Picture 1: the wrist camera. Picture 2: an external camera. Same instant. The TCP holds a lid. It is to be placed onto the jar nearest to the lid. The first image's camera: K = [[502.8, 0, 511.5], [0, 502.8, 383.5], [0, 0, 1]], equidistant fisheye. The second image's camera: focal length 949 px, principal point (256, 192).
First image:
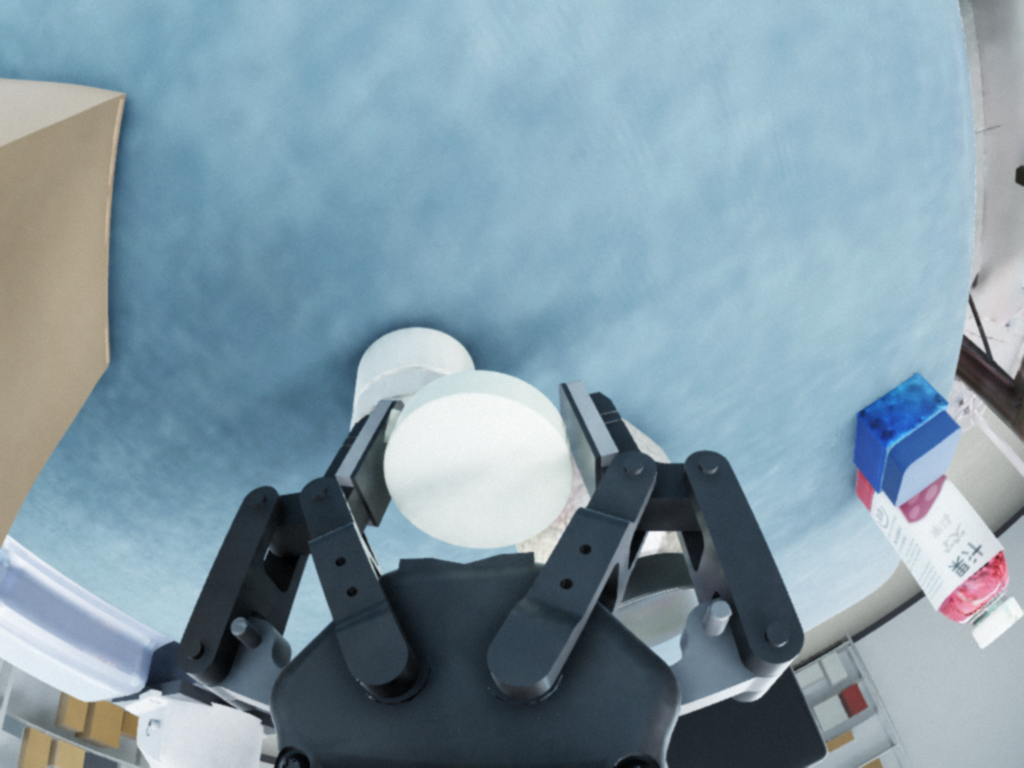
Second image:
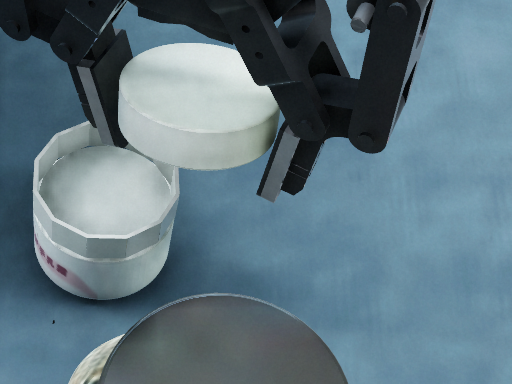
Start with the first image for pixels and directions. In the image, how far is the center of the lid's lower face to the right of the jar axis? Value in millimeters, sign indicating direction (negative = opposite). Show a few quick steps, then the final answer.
Leading end at (481, 449), jar at (418, 446)
Gap along the axis ≈ 25.9 mm
Pushed straight on, it lands at (472, 397)
Its miss has a component of 57.9 px to the right
Scale that way ≈ 2.8 px/mm
Offset = 57.9 / 2.8 = 20.7 mm
Final answer: 20.7
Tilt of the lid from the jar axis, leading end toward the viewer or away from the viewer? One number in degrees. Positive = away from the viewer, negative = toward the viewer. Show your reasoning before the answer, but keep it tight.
Leading end at (481, 449)
10 mm back along its center line: (478, 468)
If it were straight, that would be at (485, 473)
The difference has a component of 5.0 px toward the viewer
At about 2.32 px/mm, that's 5.0 / 2.32 = 2.2 mm
Its rear end leans asin(2.2 / 10) = 13° that way, so its leading end points away from the viewer
Final answer: 13
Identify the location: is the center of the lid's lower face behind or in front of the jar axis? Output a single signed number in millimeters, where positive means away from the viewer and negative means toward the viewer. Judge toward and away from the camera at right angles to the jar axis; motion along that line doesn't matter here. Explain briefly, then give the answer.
The first image: leading end at (481, 449), jar at (418, 446)
The second image: leading end at (197, 123), jar at (107, 177)
Let g be the gap along the axis, d the offset away from the first image's camera, and s the offset to the right in the first image
s ≈ 20.7 mm
In the first image it looks 1.7 mm out along the axis: 0.7 g + 0.71 d - 0.06 s = 1.7
In the second image it looks 20.5 mm out along the axis: 0.58 g - 0.68 d - 0.44 s = 20.5
Solving: g = 25.9 mm, d = -21.4 mm
Final answer: -21.4
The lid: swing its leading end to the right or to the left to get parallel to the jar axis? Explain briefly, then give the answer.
Leading end at (481, 449)
10 mm back along its center line: (478, 468)
If it were straight, that would be at (485, 473)
The difference has a component of 6.2 px to the left
At about 3.44 px/mm, that's 6.2 / 3.44 = 1.8 mm
Its rear end leans asin(1.8 / 10) = 10° that way, so its leading end points to the right
Final answer: left
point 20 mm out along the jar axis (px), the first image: (420, 487)
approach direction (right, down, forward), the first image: [-0.17, -0.60, 0.78]
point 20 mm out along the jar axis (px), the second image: (109, 142)
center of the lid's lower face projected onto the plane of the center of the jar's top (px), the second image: (189, 168)
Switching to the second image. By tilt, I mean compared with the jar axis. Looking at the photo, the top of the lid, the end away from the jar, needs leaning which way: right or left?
right
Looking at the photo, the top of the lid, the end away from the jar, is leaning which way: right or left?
left
